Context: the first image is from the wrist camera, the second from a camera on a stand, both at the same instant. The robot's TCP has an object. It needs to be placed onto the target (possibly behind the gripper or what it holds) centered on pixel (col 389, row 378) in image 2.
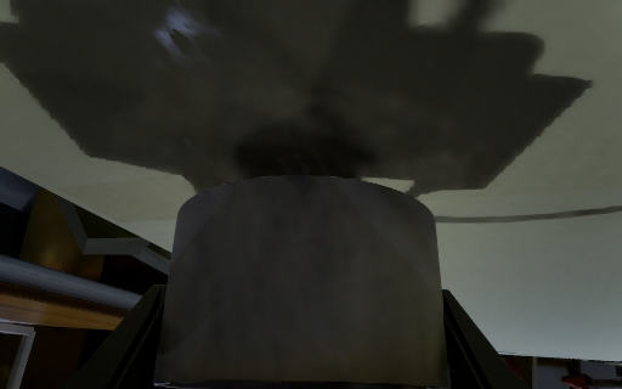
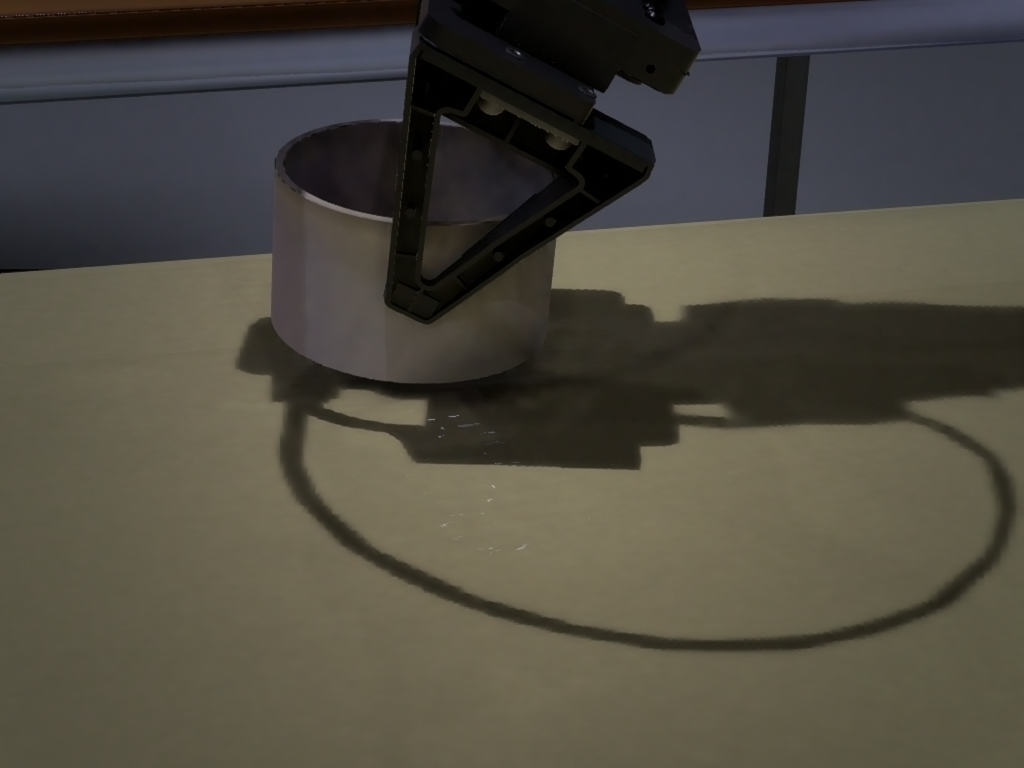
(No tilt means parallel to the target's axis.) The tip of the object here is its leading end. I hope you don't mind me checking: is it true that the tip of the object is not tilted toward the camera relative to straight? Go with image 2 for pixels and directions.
Yes

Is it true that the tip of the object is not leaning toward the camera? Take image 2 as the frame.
Yes

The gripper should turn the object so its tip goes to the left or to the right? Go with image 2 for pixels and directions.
So the tip goes to the right.

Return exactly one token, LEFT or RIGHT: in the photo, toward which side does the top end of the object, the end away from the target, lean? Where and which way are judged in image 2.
RIGHT

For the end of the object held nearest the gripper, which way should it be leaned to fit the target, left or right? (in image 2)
left

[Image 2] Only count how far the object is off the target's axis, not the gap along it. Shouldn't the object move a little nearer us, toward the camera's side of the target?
Yes

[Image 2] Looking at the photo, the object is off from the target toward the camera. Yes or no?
No

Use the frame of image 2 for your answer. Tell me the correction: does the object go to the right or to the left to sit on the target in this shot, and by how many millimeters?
To the left, 6.1 millimeters

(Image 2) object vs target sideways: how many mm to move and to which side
6.1 mm, left
